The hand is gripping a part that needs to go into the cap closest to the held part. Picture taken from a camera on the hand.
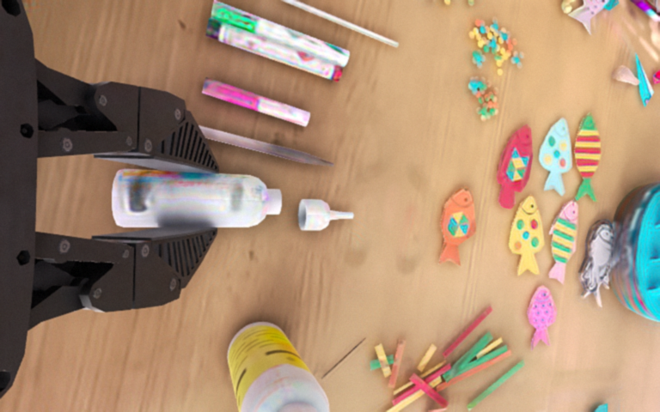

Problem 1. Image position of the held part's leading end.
(278, 201)
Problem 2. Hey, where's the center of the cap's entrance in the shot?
(302, 214)
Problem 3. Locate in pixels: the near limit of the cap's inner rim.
(306, 215)
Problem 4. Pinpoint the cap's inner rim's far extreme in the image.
(298, 214)
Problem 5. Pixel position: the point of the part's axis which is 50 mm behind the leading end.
(191, 199)
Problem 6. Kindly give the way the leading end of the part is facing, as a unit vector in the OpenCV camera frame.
[0.93, 0.02, 0.37]
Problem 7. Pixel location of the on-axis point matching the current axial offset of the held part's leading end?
(277, 214)
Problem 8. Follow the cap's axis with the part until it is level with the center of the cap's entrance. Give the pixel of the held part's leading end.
(303, 202)
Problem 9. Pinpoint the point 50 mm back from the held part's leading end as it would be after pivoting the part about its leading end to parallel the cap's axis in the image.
(191, 199)
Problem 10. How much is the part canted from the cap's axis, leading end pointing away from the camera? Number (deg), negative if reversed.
0
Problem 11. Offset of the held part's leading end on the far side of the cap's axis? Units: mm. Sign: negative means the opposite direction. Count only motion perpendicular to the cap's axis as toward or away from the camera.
-2
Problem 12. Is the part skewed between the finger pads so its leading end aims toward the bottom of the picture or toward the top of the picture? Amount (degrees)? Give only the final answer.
0°
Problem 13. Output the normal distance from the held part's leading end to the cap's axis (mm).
8 mm
